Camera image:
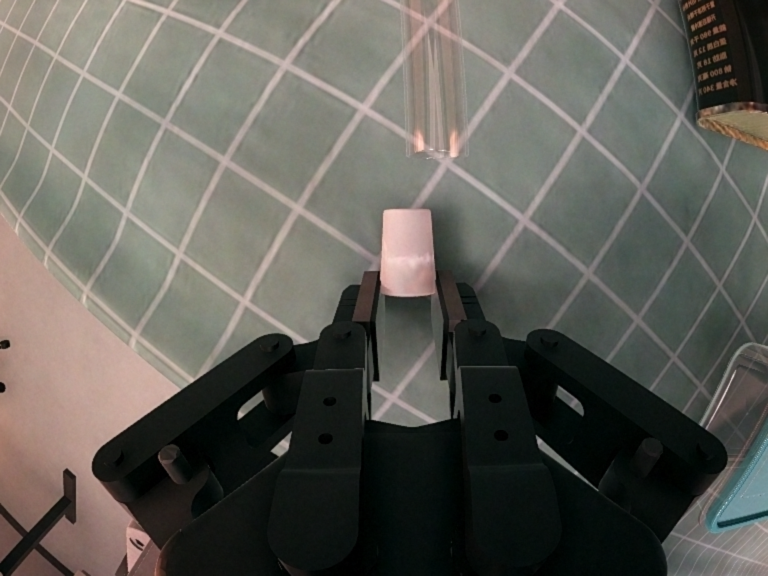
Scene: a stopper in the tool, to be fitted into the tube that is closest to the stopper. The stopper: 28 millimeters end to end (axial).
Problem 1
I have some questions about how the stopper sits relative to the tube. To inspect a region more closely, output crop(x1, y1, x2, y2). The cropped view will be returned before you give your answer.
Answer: crop(330, 120, 540, 330)
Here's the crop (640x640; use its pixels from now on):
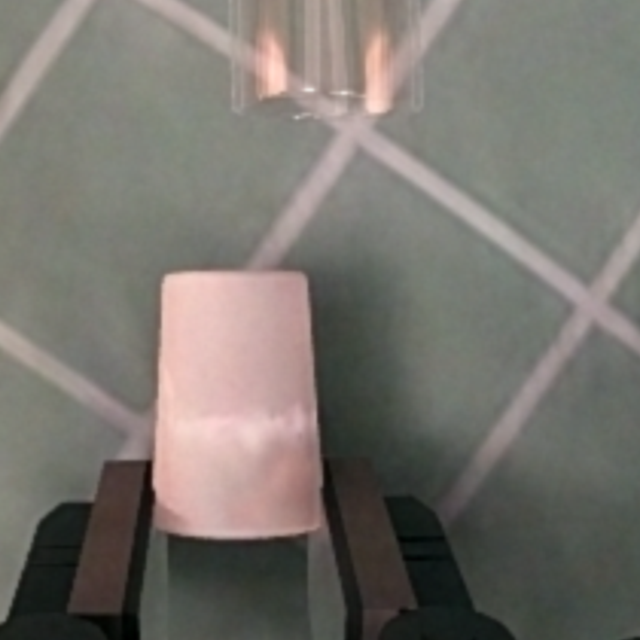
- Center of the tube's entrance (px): [327, 109]
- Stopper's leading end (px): [235, 273]
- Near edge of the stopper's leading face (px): [231, 269]
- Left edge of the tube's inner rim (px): [240, 110]
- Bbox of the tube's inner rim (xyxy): [240, 98, 414, 119]
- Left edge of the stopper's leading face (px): [163, 274]
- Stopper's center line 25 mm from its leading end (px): [238, 496]
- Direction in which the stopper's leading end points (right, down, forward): [-0.02, -0.99, -0.17]
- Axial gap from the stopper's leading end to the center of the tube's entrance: 17.3 mm
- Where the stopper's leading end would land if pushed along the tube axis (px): [230, 118]
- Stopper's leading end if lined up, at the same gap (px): [331, 273]
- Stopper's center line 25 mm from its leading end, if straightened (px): [239, 494]

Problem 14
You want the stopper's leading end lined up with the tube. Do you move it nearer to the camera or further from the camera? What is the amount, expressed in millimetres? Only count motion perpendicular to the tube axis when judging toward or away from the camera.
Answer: Hard to tell from this view: probably between 13.0 mm nearer and 2.0 mm nearer. I'd look again from closer, or from another side.

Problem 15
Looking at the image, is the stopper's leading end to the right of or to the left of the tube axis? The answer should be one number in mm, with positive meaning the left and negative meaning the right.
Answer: 10.4

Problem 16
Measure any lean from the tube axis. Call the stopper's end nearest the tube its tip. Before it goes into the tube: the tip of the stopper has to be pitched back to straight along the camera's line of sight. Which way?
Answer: Toward the lens
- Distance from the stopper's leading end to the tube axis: 12.2 mm
